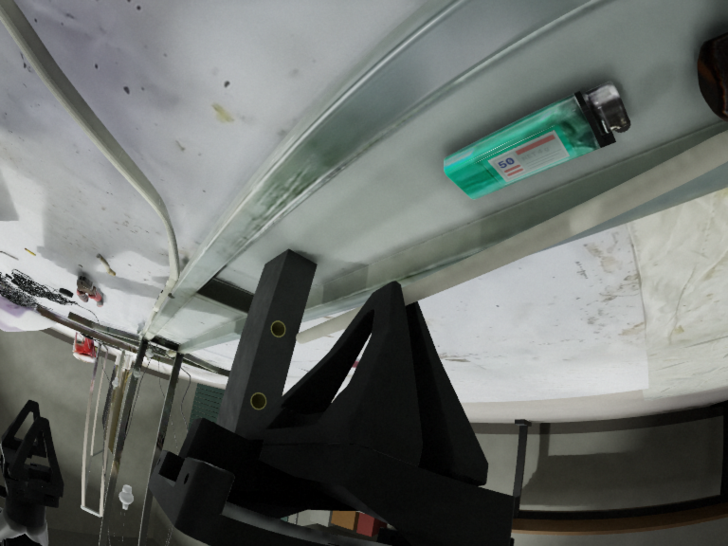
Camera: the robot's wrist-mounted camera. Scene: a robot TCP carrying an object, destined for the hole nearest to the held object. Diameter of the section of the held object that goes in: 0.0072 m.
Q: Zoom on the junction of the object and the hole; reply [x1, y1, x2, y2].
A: [260, 280, 360, 380]
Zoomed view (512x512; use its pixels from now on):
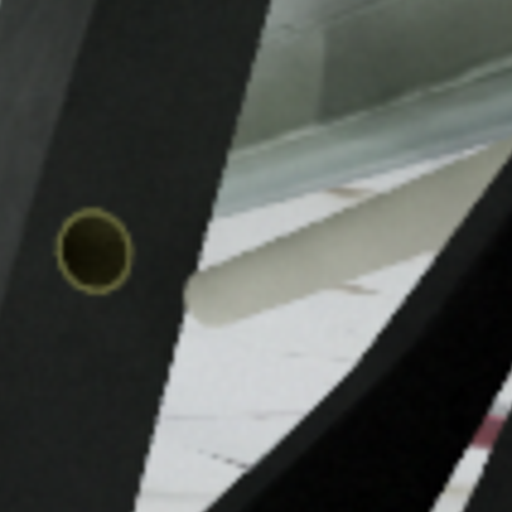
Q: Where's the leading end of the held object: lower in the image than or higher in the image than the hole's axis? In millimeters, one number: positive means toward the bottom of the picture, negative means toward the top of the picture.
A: 8.8
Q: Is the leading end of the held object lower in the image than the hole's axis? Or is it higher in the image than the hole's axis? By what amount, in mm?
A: 8.8 mm lower
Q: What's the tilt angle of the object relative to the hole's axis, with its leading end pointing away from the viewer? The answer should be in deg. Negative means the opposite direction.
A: 1
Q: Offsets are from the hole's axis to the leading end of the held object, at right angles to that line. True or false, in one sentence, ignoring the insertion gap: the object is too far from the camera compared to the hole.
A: False, it is not too far from the camera.
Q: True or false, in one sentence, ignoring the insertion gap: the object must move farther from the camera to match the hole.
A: True, it must move farther from the camera.
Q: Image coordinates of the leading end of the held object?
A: [209, 299]
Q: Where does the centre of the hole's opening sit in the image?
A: [94, 251]
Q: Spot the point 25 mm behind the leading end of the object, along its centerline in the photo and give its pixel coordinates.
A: [316, 257]
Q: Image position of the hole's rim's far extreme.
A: [126, 245]
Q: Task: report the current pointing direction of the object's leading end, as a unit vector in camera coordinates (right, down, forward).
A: [-0.60, 0.33, 0.73]
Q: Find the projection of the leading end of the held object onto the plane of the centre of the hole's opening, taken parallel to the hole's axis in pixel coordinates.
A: [98, 318]
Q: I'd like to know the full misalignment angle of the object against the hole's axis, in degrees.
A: 6
